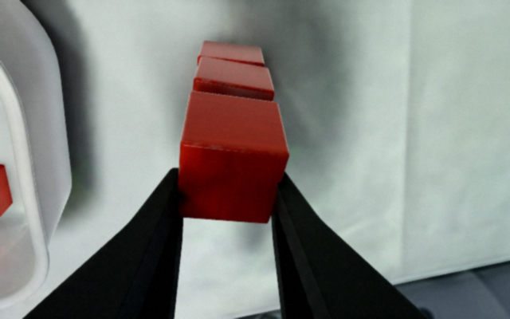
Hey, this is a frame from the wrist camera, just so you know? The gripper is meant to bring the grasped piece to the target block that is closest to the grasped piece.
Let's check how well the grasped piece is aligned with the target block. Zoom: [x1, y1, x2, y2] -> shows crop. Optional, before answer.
[140, 30, 350, 240]
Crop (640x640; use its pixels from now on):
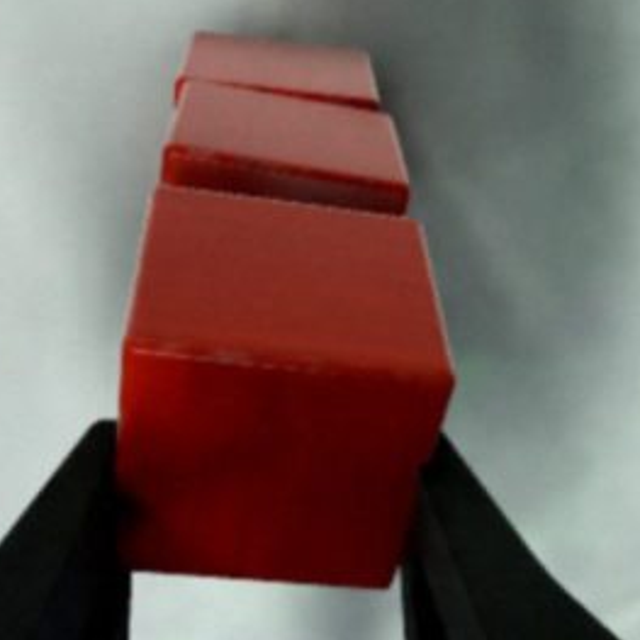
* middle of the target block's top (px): [271, 279]
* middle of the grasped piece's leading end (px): [272, 310]
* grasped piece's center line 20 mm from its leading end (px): [272, 413]
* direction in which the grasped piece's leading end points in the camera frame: [-0.06, -0.63, 0.77]
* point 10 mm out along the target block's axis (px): [270, 314]
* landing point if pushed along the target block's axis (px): [273, 278]
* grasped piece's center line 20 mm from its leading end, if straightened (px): [269, 396]
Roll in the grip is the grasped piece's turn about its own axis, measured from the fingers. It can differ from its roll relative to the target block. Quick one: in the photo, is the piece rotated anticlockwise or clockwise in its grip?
It's rotated clockwise in its grip.
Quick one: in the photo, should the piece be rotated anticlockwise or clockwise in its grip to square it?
It should be rotated anticlockwise in its grip.
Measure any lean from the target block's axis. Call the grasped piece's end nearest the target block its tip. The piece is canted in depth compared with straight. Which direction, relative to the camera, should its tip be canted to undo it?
Away from the camera
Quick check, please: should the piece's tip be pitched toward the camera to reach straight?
No
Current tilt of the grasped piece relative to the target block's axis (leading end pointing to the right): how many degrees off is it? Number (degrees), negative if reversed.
-1.1
